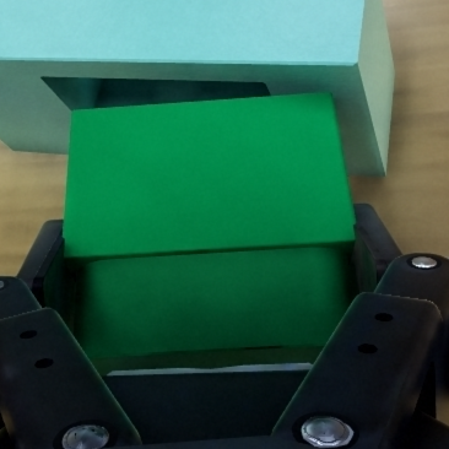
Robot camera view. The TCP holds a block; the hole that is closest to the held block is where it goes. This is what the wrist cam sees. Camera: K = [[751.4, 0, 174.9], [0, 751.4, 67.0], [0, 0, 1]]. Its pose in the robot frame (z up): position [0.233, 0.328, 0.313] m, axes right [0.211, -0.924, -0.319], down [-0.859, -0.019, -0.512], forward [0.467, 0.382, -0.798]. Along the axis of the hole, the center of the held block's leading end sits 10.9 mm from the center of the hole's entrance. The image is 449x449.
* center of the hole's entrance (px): (165, 108)
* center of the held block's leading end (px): (204, 135)
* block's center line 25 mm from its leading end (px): (209, 224)
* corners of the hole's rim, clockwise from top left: (39, 76), (264, 82), (291, 140), (88, 129)
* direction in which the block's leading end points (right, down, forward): [-0.02, -0.79, 0.61]
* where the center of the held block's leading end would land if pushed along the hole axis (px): (212, 97)
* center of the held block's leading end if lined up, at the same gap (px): (157, 144)

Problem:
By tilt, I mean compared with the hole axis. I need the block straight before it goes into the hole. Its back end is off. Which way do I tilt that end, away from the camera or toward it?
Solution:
Away from the camera.

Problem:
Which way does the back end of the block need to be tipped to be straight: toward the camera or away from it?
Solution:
The back end needs to be tipped away from the camera.

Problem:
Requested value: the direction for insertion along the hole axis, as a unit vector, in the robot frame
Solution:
[1.00, 0.00, 0.00]

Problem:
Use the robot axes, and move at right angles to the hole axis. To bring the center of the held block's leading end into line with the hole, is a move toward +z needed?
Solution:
no

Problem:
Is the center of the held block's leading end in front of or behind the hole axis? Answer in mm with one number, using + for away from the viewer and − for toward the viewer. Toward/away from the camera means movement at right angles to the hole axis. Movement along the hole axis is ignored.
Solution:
-13.2

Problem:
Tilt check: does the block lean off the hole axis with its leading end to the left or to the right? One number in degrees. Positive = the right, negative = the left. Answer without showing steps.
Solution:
-13

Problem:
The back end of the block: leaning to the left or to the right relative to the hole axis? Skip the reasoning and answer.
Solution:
right

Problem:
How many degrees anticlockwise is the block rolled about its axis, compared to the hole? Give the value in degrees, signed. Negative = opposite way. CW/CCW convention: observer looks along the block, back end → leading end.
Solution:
-13

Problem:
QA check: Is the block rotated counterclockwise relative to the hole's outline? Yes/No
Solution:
No

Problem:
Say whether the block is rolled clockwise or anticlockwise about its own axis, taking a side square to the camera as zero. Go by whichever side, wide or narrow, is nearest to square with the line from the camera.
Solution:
anticlockwise

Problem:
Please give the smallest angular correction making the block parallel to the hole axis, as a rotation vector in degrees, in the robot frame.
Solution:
[0, -4, -16]

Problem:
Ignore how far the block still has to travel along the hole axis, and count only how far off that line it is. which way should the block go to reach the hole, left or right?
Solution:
left

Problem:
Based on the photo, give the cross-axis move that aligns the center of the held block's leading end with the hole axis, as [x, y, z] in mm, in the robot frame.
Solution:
[0.0, 16.0, -7.4]

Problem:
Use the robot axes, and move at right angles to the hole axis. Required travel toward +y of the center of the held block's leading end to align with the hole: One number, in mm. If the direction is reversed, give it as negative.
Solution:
16.0
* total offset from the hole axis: 17.6 mm
